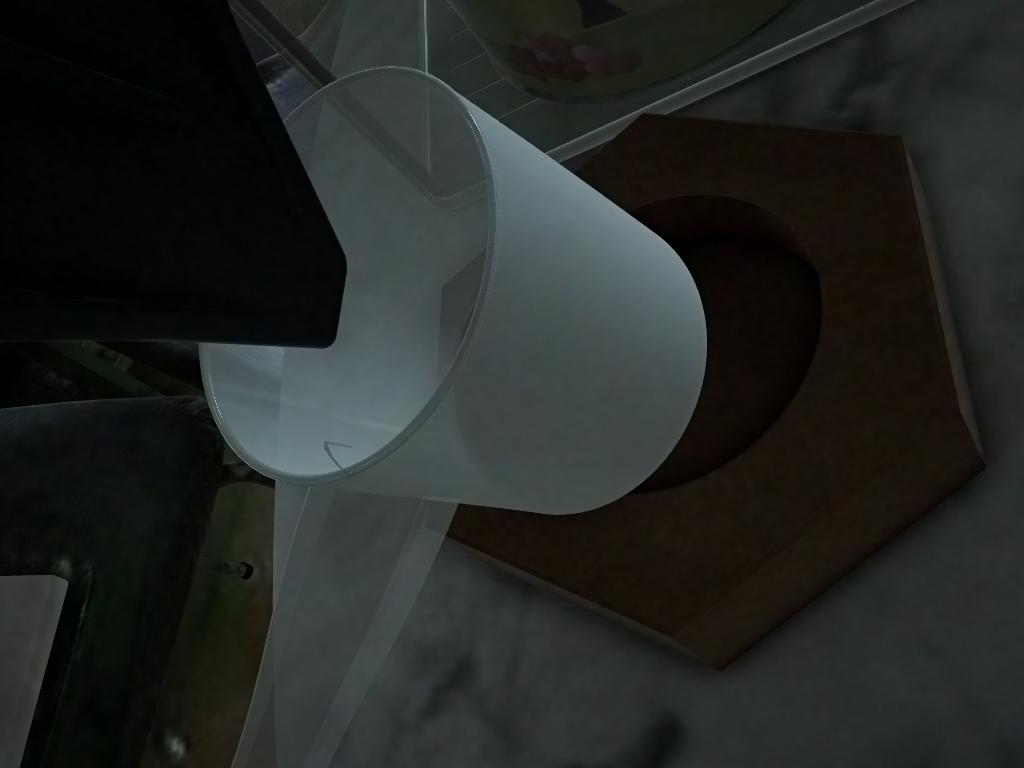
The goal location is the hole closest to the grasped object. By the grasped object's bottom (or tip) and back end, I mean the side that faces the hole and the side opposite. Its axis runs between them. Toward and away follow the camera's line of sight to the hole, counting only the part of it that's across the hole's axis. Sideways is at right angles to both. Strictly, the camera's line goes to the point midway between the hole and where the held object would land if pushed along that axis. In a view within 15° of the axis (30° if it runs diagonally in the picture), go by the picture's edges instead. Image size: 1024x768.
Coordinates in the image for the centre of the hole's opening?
(653, 336)
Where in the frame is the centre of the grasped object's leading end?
(574, 364)
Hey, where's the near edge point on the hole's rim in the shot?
(757, 441)
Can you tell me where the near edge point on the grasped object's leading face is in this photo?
(668, 464)
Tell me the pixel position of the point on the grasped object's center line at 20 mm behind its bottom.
(489, 331)
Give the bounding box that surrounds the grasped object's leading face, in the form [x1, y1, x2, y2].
[457, 220, 711, 515]
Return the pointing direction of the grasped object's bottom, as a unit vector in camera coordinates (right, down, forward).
[0.59, 0.20, 0.78]
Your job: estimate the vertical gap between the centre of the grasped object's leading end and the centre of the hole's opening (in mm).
6.2 mm
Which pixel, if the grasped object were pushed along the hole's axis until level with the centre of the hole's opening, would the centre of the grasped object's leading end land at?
(593, 383)
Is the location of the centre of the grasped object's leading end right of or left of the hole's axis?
Left
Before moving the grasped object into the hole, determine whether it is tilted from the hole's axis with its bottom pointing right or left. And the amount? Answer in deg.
Right, 13 degrees
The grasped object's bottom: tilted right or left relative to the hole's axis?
Right
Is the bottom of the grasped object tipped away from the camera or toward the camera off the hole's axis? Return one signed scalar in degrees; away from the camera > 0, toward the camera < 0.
7
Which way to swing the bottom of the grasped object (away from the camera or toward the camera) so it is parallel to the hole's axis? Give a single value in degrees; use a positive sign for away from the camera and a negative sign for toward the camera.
-7
